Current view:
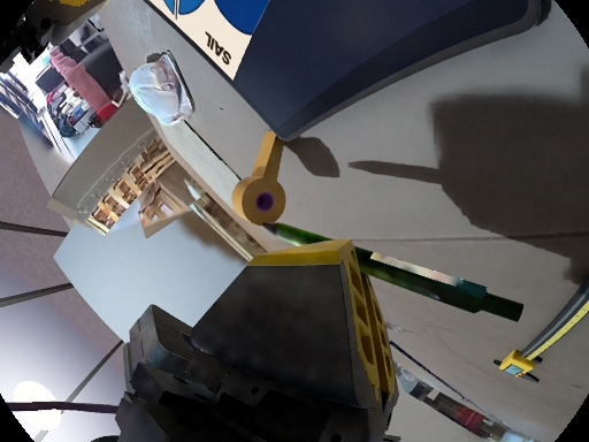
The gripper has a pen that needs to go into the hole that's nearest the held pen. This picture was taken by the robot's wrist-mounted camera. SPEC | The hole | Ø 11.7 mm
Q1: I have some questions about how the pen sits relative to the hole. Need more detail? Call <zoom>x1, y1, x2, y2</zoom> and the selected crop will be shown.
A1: <zoom>200, 150, 320, 270</zoom>
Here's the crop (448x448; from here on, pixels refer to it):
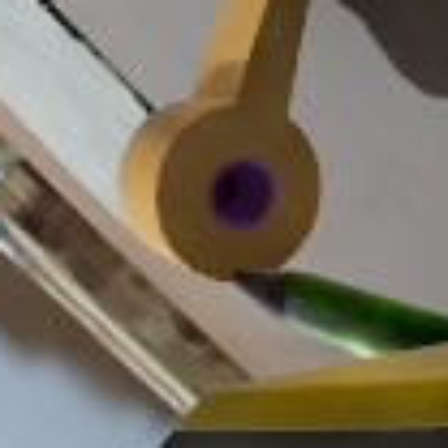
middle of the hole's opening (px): [242, 193]
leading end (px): [235, 276]
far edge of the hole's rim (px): [267, 204]
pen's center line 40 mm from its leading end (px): [376, 327]
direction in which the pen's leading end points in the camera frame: [-0.61, -0.17, 0.77]
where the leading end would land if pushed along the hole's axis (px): [214, 265]
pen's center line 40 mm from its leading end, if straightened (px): [353, 335]
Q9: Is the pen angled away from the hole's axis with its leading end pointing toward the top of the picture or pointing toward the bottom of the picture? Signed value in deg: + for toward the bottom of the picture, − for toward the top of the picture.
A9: 3
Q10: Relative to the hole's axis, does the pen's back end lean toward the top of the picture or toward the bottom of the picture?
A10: up
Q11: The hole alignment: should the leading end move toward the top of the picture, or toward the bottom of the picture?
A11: up
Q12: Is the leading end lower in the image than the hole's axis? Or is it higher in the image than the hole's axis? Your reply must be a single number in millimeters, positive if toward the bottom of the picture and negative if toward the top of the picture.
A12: 14.7
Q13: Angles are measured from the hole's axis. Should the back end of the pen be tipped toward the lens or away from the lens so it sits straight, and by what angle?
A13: Toward the lens, 5°
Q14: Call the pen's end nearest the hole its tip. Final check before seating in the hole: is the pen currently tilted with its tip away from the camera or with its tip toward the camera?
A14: It is tilted with its tip 5° toward the camera.
